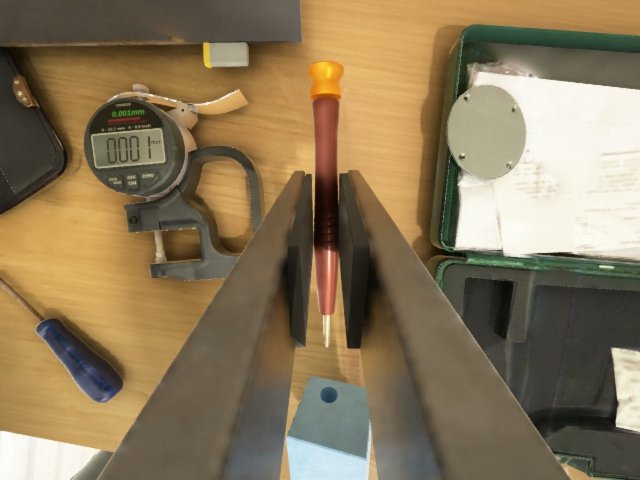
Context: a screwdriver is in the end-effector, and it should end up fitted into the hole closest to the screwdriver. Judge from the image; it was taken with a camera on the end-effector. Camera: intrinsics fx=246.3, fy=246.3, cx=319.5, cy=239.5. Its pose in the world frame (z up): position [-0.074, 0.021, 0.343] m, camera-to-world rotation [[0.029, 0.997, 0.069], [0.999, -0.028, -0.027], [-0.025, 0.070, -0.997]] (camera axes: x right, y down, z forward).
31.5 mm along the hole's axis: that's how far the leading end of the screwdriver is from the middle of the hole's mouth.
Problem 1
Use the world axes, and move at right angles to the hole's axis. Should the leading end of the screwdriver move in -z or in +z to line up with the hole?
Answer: -z

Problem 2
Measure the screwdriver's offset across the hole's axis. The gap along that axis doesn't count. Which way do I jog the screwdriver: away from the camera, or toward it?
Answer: away

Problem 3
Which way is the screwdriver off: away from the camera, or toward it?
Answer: toward

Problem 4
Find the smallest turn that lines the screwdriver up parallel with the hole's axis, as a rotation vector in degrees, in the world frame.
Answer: [0, 1, 1]

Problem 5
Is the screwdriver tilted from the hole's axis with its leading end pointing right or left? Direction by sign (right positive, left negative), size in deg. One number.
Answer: -1

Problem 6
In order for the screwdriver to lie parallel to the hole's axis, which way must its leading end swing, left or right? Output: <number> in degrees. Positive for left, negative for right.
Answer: -1

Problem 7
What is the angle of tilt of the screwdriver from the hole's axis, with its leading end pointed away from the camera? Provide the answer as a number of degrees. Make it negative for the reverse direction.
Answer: -1

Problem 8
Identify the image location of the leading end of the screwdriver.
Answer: (327, 348)

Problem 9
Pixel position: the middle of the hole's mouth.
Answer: (328, 394)

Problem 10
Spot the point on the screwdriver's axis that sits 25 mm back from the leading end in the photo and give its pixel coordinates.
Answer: (326, 299)

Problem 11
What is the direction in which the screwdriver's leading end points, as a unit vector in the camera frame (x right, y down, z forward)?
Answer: [0.01, 0.96, 0.29]

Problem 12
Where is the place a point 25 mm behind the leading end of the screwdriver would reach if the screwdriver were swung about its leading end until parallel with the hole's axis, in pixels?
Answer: (325, 300)

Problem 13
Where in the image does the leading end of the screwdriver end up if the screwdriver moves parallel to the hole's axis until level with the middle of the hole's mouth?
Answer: (328, 400)
